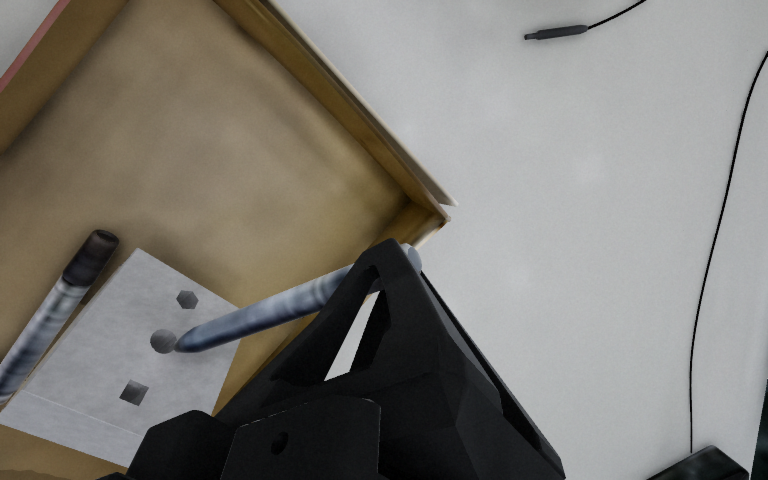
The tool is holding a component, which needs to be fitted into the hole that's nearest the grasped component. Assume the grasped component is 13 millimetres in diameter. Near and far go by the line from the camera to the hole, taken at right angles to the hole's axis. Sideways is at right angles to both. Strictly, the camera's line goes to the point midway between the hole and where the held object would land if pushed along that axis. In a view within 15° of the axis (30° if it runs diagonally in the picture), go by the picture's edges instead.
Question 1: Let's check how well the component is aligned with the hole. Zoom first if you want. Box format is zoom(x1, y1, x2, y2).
zoom(110, 280, 220, 390)
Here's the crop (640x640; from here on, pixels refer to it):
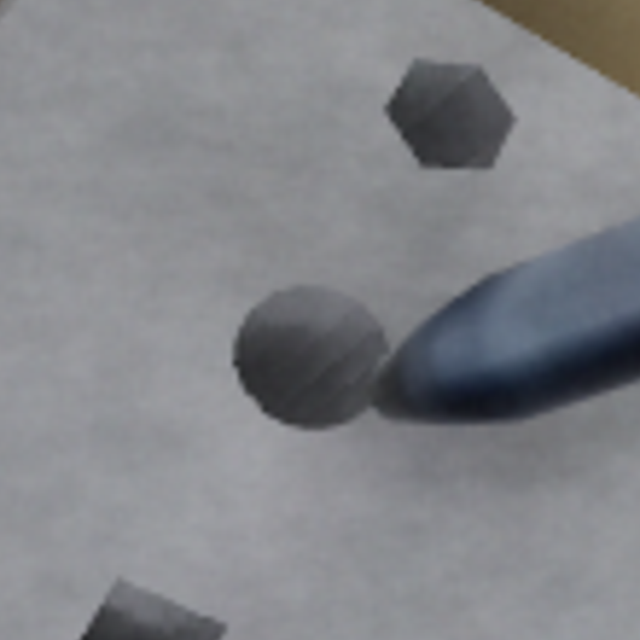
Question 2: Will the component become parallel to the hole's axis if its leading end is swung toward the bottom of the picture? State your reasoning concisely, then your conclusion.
Leading end at [402, 387]
30 mm back along its center line: [600, 314]
If it were straight, that would be at [573, 253]
The difference has a component of 63.7 px toward the bottom of the picture
At about 11.79 px/mm, that's 63.7 / 11.79 = 5.4 mm
Its rear end leans asin(5.4 / 30) = 10° that way, so its leading end points toward the top of the picture
Final answer: Yes
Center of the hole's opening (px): [313, 356]
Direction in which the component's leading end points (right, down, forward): [-0.81, 0.34, 0.48]
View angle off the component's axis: 31°
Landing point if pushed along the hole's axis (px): [356, 423]
